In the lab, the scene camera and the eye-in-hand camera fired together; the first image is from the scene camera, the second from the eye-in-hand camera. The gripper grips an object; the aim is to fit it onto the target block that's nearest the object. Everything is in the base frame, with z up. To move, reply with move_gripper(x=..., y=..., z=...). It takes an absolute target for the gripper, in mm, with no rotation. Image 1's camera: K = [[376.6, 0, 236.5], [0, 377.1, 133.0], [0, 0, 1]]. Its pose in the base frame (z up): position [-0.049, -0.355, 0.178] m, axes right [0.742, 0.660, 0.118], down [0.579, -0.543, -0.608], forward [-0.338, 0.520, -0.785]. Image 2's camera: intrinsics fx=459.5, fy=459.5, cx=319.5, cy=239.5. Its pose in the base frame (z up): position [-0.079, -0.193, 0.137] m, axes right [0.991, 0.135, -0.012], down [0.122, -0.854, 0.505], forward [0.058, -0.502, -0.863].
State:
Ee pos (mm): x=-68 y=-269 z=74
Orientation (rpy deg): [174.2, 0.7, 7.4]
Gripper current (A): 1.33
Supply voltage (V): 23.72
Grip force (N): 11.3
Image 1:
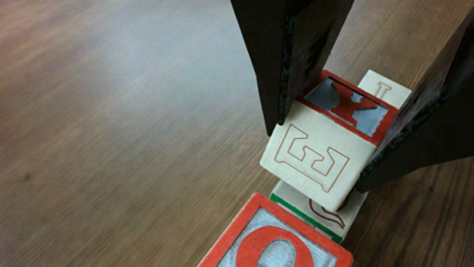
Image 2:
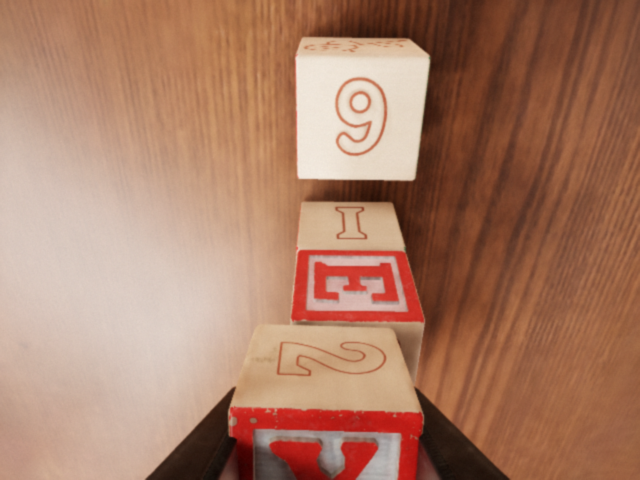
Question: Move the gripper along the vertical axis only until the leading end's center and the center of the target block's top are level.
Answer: move_gripper(x=-68, y=-269, z=69)
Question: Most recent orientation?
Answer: [174.2, 0.7, 7.4]
